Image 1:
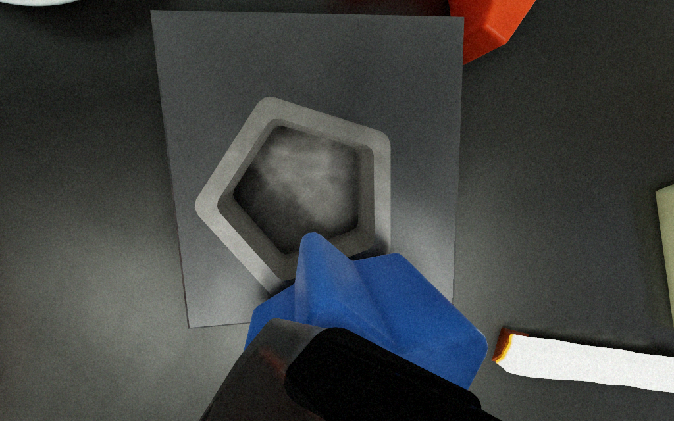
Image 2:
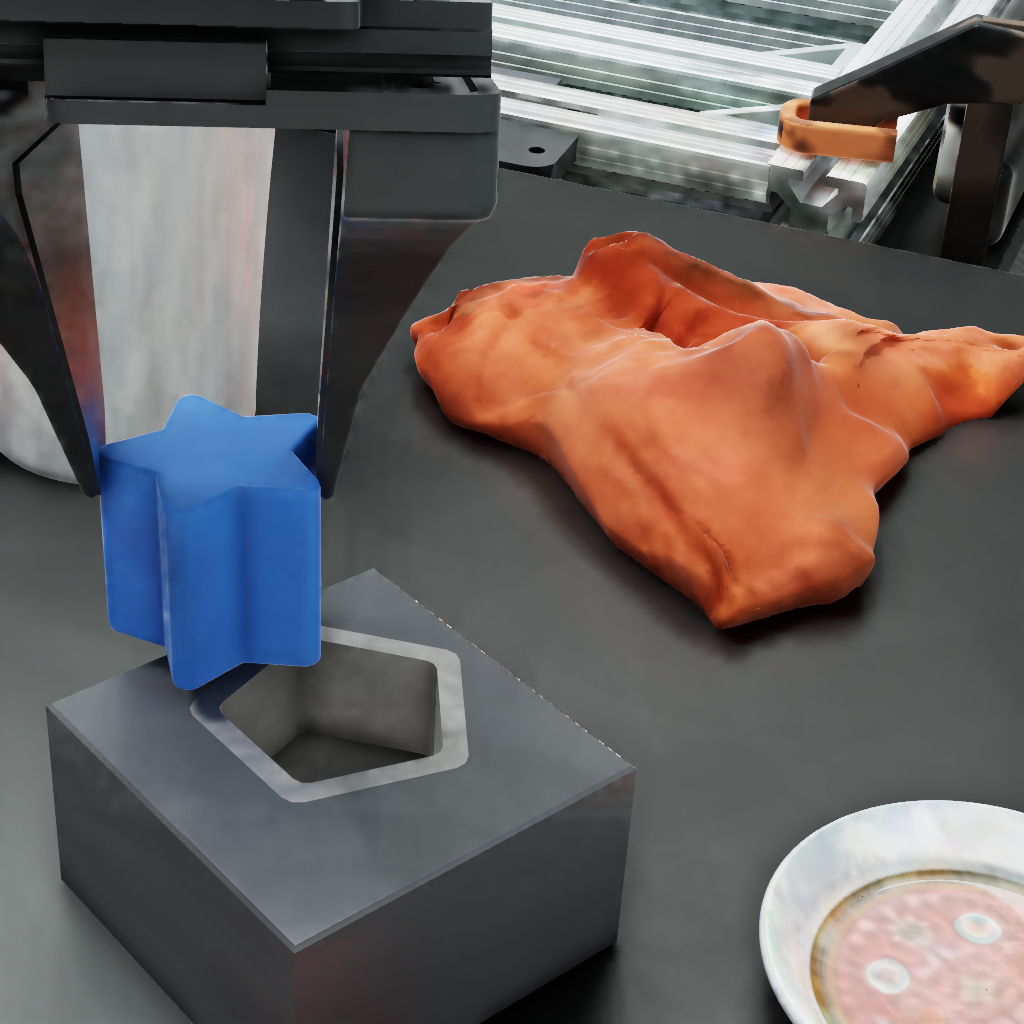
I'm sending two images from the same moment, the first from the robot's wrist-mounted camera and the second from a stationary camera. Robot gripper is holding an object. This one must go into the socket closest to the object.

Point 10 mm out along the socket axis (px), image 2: (340, 665)
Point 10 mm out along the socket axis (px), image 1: (306, 208)
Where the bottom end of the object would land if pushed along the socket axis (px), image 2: (225, 648)
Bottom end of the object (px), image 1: (337, 307)
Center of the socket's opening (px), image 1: (304, 201)
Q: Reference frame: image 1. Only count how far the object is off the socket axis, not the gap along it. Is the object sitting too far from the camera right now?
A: Yes
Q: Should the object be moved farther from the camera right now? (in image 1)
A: No
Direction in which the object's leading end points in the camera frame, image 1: [-0.13, -0.19, 0.97]
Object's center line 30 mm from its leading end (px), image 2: (220, 494)
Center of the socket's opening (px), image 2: (340, 707)
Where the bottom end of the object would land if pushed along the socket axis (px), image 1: (334, 297)
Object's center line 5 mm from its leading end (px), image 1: (339, 316)
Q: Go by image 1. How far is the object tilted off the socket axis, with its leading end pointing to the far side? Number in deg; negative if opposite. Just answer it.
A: -1
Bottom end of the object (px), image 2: (225, 624)
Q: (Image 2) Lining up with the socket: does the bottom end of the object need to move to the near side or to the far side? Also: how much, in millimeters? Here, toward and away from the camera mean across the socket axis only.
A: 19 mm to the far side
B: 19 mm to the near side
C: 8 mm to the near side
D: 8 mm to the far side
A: B
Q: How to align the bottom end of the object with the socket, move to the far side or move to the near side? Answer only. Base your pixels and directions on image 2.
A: Near side
